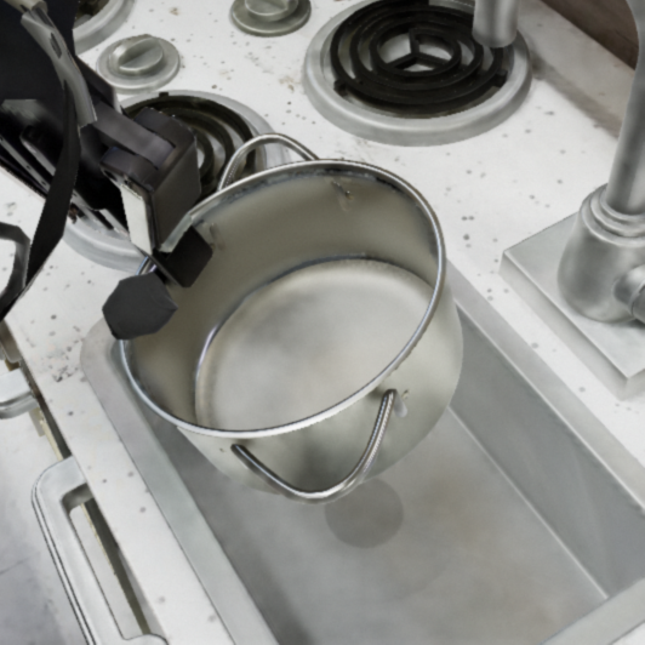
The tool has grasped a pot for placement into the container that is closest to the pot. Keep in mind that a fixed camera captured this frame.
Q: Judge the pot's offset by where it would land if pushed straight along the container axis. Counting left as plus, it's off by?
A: 14.5 mm
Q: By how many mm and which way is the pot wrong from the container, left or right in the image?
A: 14.5 mm left
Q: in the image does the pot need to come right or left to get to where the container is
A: right
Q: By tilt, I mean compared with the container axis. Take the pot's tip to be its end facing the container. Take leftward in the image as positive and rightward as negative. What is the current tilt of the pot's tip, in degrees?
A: -16°
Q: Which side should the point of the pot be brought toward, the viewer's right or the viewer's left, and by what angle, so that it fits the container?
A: The viewer's left, 16°
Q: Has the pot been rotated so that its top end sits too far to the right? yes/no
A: no
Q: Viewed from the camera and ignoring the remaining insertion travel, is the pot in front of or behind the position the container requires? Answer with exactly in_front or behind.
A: behind
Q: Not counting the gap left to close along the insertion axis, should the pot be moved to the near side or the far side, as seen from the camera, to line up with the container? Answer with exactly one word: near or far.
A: near
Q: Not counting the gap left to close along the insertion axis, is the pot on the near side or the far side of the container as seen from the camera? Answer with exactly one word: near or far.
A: far
